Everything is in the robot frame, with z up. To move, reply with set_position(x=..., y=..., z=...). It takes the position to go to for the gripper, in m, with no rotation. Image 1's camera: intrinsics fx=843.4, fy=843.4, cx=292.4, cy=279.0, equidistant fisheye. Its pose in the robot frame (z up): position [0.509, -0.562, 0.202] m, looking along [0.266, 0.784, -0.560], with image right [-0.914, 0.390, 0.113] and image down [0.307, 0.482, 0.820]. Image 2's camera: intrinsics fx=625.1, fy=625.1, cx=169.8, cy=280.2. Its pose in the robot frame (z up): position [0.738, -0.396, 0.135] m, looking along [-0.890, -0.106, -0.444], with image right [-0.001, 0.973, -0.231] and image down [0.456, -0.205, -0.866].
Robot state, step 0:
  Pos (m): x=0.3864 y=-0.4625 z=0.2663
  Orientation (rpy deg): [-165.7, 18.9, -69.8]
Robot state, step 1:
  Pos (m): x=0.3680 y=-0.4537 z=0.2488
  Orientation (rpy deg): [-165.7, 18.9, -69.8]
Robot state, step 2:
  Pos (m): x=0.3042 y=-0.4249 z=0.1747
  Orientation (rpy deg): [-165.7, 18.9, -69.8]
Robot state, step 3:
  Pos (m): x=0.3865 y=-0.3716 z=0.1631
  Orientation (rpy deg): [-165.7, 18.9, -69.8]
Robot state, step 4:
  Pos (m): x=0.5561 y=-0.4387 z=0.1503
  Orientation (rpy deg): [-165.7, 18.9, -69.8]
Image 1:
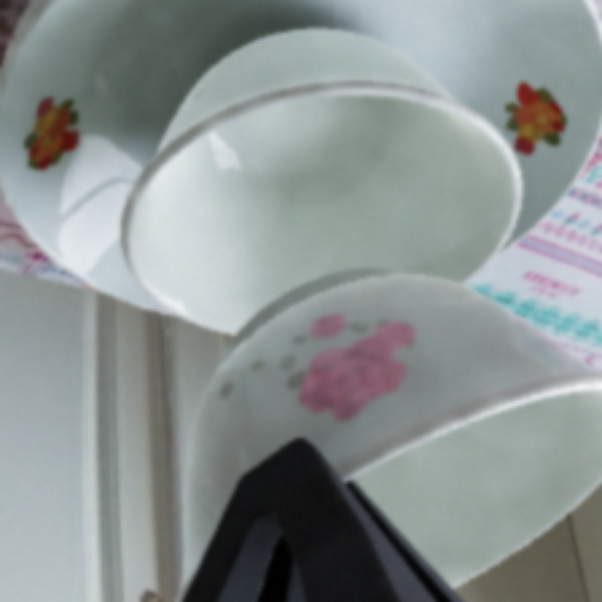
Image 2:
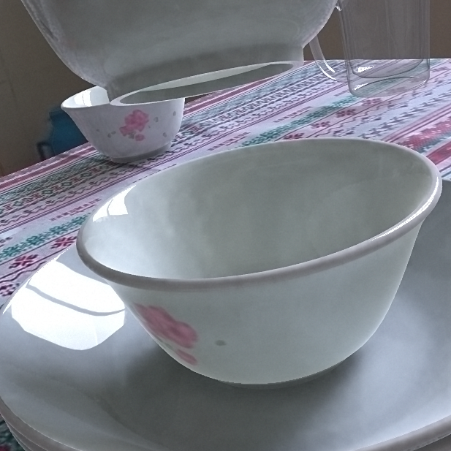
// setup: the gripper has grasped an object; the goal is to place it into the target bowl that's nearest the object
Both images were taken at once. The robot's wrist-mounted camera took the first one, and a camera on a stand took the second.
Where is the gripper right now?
x=0.5561 y=-0.4387 z=0.1503

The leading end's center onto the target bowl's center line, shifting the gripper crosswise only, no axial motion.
set_position(x=0.5527, y=-0.4324, z=0.1503)
